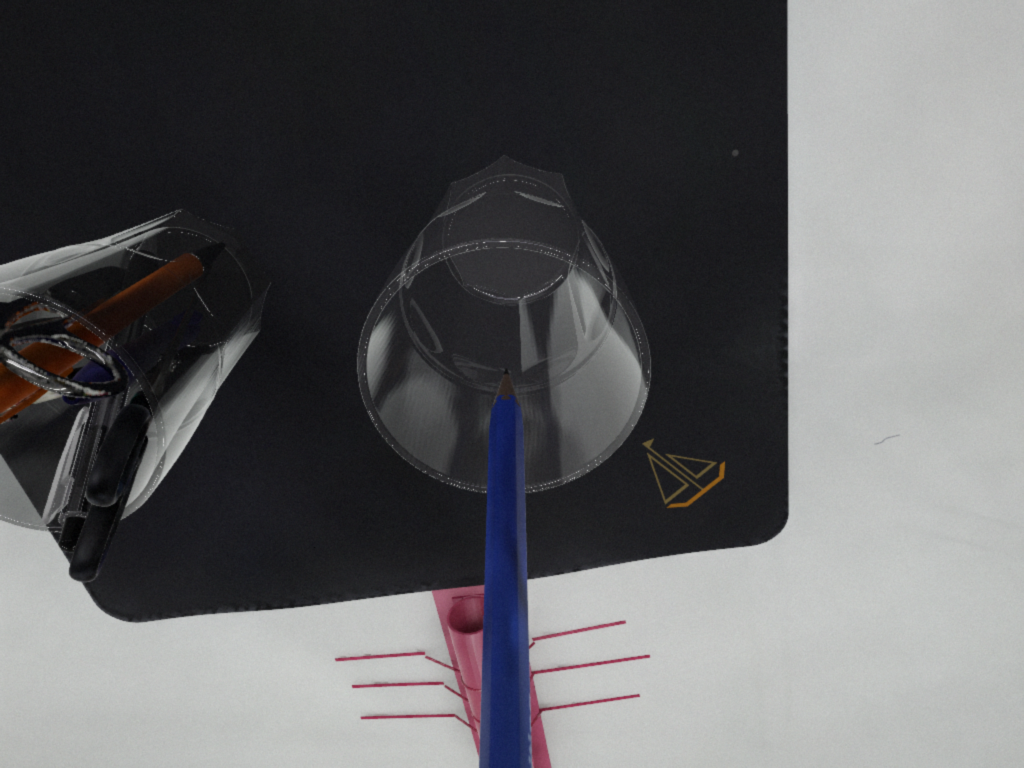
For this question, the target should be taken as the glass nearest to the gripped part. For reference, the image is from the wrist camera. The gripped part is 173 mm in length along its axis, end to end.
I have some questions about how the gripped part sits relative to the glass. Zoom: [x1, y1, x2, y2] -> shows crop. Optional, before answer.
[230, 130, 680, 580]
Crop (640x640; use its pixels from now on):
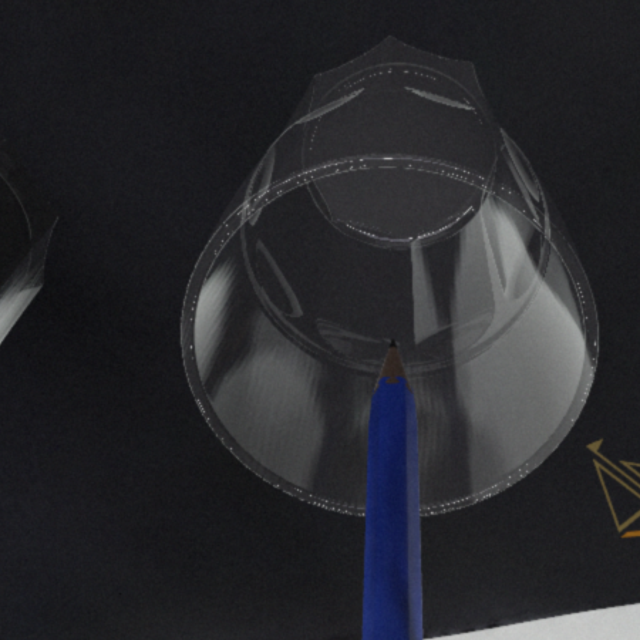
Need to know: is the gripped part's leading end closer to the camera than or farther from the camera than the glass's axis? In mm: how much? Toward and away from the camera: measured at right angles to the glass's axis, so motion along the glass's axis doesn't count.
5.7 mm closer
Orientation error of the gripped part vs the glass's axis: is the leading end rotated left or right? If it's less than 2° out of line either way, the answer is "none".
none
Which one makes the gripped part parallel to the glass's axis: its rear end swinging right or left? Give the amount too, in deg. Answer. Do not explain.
1° left
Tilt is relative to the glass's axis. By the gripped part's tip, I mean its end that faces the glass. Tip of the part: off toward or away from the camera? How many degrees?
Toward, 6°
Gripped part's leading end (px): (393, 339)
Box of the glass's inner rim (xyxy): [193, 169, 586, 511]
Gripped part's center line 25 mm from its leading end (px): (392, 429)
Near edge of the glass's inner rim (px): (397, 167)
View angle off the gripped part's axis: 36°
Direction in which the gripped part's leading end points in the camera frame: [0.00, -0.60, 0.80]
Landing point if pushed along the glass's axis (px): (393, 328)
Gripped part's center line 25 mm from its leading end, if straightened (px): (389, 415)
